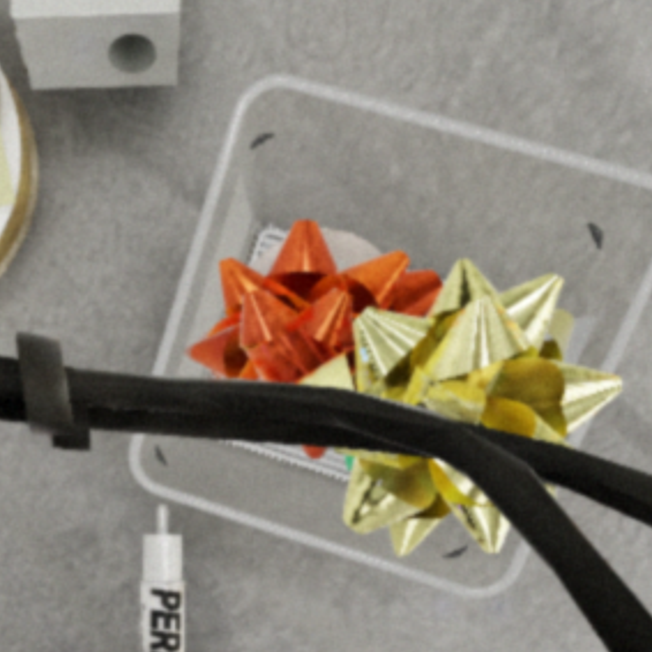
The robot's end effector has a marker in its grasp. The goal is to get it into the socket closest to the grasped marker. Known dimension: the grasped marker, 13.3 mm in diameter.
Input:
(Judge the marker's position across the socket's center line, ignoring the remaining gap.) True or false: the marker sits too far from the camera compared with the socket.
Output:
True
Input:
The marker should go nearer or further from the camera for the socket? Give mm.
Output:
Nearer, 12 mm.
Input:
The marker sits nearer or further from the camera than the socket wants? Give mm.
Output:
Further, 12 mm.
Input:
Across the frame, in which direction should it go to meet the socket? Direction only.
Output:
left
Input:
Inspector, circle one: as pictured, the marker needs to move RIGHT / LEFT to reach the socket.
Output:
Left
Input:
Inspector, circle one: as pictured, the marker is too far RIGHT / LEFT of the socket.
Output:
Right
